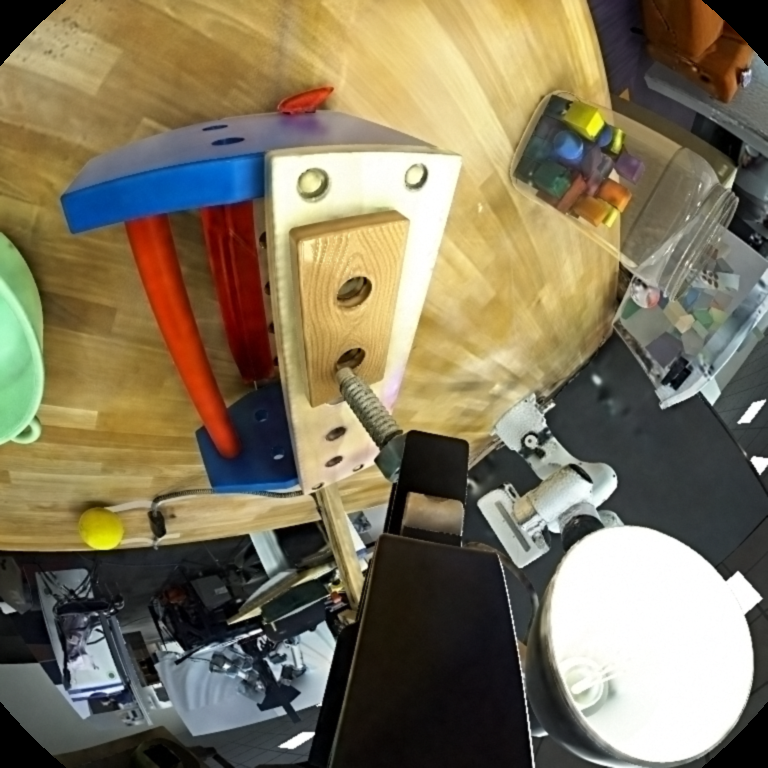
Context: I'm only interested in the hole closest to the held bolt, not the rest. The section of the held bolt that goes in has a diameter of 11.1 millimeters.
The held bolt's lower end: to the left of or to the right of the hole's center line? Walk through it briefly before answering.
Leading end at (342, 373), hole at (351, 360)
Gap along the axis ≈ 2.9 mm
Pushed straight in, it lands at (339, 368)
Its miss has a component of 13.8 px to the left
Scale that way ≈ 2.32 px/mm
Offset = 13.8 / 2.32 = 5.9 mm
=> Left

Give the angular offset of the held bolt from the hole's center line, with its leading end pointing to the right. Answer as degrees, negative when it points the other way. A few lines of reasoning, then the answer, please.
Leading end at (342, 373)
30 mm back along its center line: (380, 425)
If it were straight, that would be at (378, 427)
The difference has a component of 3.2 px to the right
At about 2.6 px/mm, that's 3.2 / 2.6 = 1.2 mm
Its tail end leans asin(1.2 / 30) = 2° that way, so its leading end points to the left
=> -2

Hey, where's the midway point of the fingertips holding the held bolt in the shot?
(429, 455)

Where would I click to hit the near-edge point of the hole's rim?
(346, 352)

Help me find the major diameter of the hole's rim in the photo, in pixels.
31

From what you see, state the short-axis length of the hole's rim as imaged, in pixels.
18

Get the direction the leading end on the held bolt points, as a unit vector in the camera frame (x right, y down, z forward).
[-0.53, -0.68, 0.50]
